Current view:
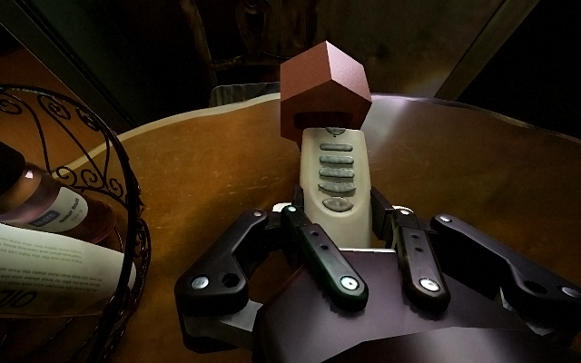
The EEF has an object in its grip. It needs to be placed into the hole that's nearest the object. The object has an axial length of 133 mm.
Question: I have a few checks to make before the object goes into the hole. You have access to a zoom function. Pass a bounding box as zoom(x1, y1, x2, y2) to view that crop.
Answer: zoom(210, 100, 410, 300)
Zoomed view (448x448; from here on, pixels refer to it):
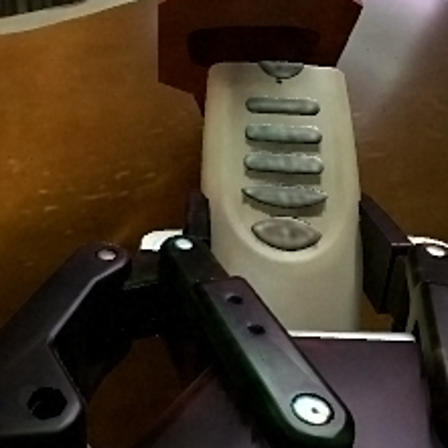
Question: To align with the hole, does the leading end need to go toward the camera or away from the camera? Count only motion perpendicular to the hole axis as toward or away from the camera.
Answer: away
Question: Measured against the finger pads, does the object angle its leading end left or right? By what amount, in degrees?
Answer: right, 1°
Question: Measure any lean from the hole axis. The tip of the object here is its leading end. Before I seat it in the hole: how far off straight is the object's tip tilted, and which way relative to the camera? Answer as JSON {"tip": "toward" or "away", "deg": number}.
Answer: {"tip": "toward", "deg": 4}
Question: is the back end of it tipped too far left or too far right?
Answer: left
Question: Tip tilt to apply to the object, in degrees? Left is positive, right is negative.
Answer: +5°
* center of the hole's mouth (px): (252, 48)
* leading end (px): (273, 77)
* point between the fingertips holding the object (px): (273, 213)
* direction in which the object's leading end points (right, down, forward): [0.04, -0.92, 0.39]
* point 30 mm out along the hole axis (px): (259, 111)
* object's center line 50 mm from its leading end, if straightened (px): (289, 201)
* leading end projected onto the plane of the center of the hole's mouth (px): (268, 38)
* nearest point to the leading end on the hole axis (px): (256, 87)
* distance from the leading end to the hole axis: 8.0 mm
